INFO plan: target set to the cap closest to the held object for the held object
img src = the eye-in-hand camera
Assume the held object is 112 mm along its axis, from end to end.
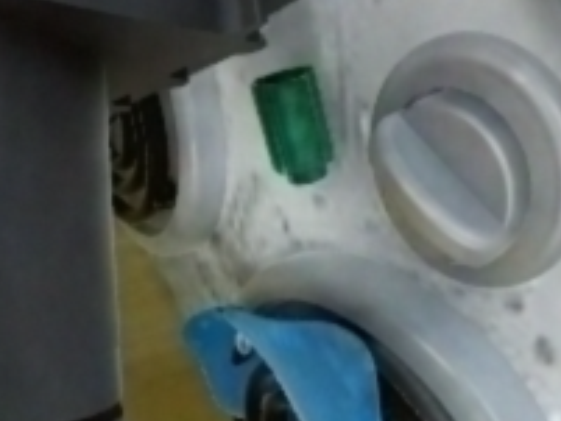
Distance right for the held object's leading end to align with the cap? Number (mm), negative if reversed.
3

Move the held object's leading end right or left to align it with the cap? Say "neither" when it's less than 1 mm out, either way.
right

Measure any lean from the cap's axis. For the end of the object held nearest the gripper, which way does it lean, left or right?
left

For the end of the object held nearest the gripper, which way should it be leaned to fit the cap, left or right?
right

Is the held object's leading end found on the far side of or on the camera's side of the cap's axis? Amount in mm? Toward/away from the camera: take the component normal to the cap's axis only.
Hard to tell from this view: somewhere between 4 mm to the camera's side and 11 mm to the far side. I'd look again from closer, or from another side.

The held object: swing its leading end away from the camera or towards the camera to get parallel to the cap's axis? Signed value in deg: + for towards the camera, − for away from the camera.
-8

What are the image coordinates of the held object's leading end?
[261, 49]

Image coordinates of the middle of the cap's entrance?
[283, 75]

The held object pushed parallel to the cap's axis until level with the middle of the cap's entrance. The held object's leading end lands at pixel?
[269, 79]

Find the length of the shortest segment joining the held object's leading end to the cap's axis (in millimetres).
3
